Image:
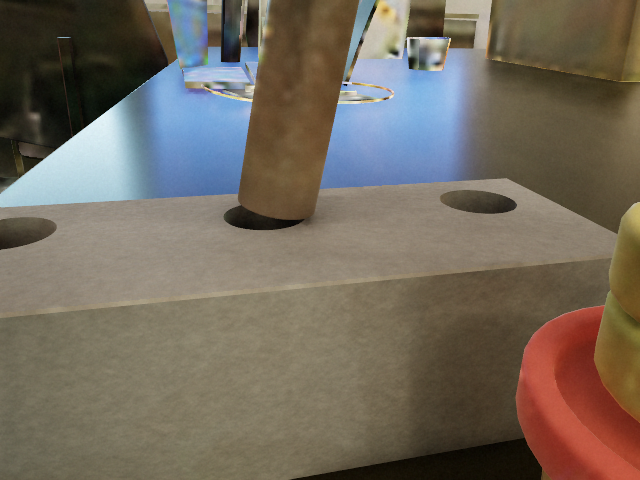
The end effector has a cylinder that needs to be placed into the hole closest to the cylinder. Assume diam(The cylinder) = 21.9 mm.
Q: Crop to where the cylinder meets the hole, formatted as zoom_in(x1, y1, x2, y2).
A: zoom_in(50, 0, 430, 380)
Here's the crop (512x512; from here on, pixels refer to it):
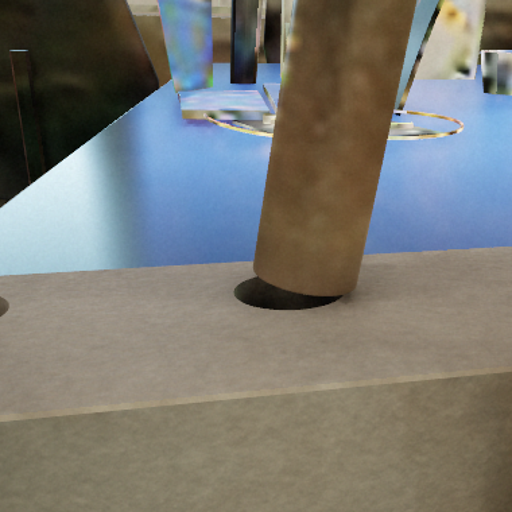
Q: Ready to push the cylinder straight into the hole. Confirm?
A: Not yet. Swing the cylinder's tail end 10 degrees left, pivoting on its leading end. Shift the cylinder 3.3 mm left. Then slide it straight in.
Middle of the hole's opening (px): (289, 290)
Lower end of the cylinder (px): (305, 275)
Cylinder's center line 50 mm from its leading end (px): (350, 23)
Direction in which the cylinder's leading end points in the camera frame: [-0.20, 0.90, 0.39]
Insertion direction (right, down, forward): [-0.02, 0.93, 0.38]
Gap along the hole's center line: 3.0 mm
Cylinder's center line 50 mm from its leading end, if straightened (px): (301, 17)
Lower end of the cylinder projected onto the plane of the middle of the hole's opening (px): (305, 289)
